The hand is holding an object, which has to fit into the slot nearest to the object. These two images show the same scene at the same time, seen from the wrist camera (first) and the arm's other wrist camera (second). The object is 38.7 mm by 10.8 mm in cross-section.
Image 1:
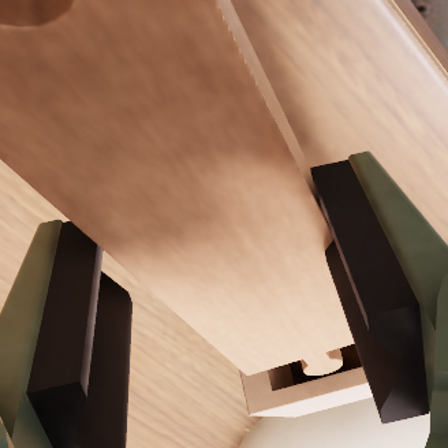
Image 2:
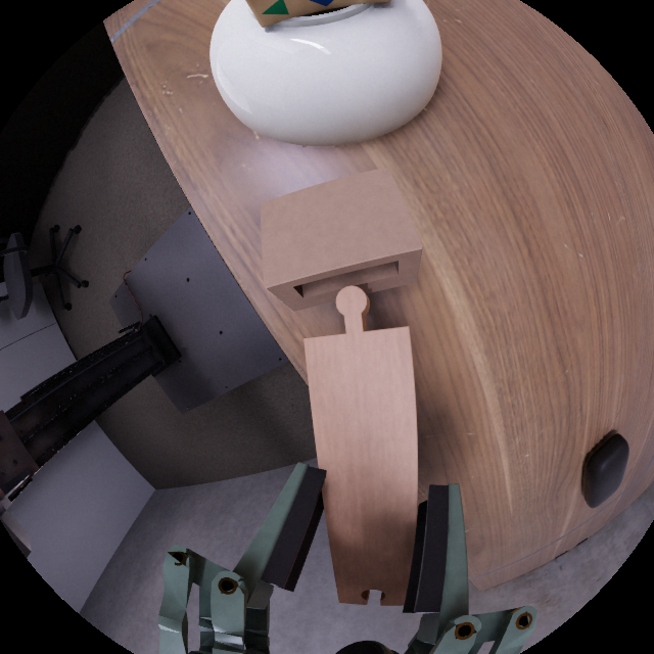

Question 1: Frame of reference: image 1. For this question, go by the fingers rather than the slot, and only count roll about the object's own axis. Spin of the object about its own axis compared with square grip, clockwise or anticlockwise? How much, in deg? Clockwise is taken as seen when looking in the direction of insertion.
0 degrees
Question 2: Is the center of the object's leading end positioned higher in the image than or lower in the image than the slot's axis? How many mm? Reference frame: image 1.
1.6 mm lower
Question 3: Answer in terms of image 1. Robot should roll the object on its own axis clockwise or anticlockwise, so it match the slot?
clockwise
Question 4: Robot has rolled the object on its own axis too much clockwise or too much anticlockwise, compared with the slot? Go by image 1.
anticlockwise
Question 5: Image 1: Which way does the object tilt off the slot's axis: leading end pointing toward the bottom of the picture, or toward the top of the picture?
down
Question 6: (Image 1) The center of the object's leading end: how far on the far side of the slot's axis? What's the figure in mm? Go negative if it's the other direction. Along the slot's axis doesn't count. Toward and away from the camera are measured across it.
0.2
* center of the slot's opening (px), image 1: (330,353)
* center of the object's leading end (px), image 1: (323,356)
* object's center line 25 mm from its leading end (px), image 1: (302,328)
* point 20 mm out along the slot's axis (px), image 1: (309,346)
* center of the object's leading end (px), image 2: (351,288)
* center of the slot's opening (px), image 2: (347,280)
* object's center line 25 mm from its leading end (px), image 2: (359,354)
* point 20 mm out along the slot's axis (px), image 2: (357,328)
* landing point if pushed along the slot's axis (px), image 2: (349,278)
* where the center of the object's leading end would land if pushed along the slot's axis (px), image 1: (328,357)
